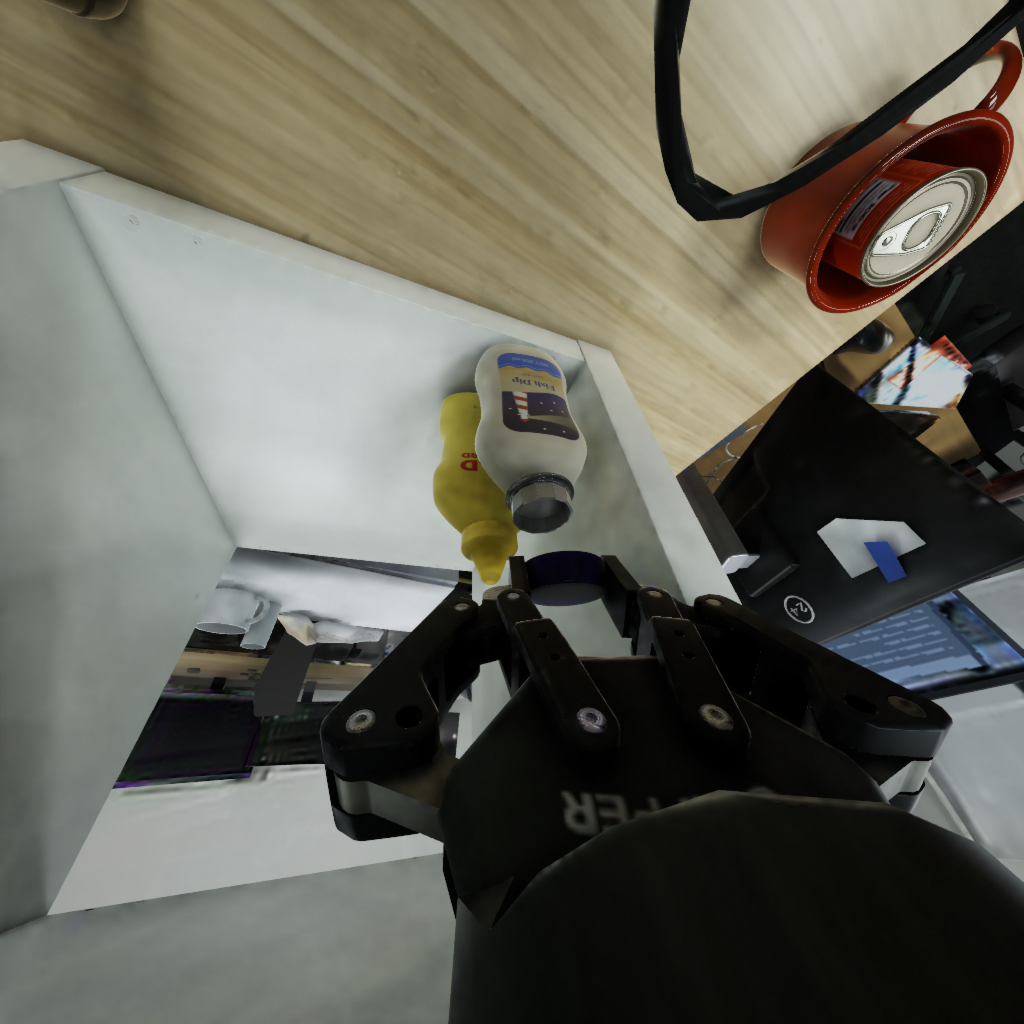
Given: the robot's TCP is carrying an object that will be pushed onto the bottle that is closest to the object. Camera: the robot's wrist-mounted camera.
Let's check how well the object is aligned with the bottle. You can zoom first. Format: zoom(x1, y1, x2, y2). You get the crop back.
zoom(470, 430, 670, 630)
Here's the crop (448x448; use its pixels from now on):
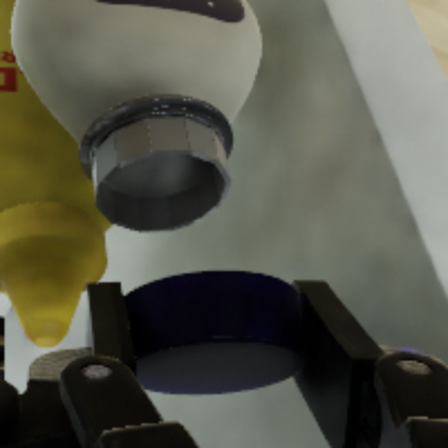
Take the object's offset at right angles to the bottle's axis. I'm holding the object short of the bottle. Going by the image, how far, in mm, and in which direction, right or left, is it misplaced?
5.4 mm, right
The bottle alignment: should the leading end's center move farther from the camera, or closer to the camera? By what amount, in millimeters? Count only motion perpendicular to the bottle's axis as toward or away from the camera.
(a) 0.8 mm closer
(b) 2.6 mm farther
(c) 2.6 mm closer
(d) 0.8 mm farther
b
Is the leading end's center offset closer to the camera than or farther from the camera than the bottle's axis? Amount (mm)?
Closer, 2.6 mm
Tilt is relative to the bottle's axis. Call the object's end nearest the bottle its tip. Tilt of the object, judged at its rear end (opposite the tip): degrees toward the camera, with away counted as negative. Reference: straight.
-7°
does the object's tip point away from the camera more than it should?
no
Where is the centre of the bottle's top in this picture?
[162, 194]
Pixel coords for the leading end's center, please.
[205, 307]
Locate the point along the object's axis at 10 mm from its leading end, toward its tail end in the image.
[210, 351]
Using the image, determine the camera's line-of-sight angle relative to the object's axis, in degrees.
69 degrees
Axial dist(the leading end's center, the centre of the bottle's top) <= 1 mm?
No
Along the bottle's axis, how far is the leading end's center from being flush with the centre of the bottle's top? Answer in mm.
34.4 mm
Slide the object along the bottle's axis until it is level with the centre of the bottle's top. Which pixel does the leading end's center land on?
[183, 184]
